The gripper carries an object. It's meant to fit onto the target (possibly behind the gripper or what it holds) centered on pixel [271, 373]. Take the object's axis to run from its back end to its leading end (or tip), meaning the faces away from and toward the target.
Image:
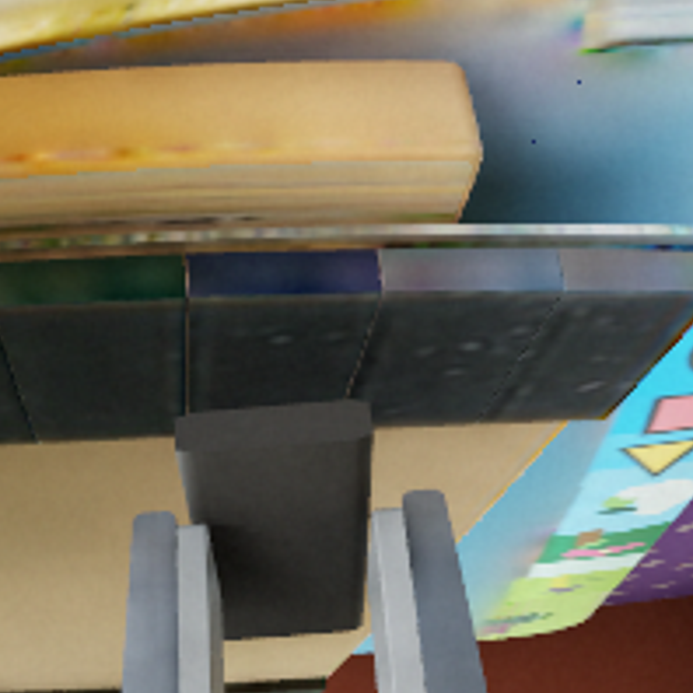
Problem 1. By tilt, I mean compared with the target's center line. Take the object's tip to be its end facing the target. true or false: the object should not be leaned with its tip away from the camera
true

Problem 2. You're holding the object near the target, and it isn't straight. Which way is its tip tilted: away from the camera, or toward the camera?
away

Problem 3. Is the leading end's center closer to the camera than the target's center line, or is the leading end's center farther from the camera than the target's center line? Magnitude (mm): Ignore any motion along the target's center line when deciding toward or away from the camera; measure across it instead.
0 mm

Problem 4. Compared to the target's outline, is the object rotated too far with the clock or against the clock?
against

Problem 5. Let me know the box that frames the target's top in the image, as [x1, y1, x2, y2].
[183, 288, 385, 439]

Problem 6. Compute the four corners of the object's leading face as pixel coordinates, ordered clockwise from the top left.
(174, 413), (368, 397), (359, 597), (214, 608)

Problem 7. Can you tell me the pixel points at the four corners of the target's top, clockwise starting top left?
(185, 295), (385, 288), (334, 432), (183, 439)

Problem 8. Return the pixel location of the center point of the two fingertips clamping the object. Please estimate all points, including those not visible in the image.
(291, 553)

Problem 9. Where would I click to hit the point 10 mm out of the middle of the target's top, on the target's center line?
(278, 455)

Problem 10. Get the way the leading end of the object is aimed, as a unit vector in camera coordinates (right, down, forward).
[-0.02, -0.83, 0.56]

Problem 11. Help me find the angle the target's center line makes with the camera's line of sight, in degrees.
66.8

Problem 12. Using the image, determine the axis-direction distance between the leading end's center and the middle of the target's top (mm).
17

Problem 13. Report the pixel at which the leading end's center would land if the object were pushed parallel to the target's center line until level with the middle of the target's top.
(268, 373)

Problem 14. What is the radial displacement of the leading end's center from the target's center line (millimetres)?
0
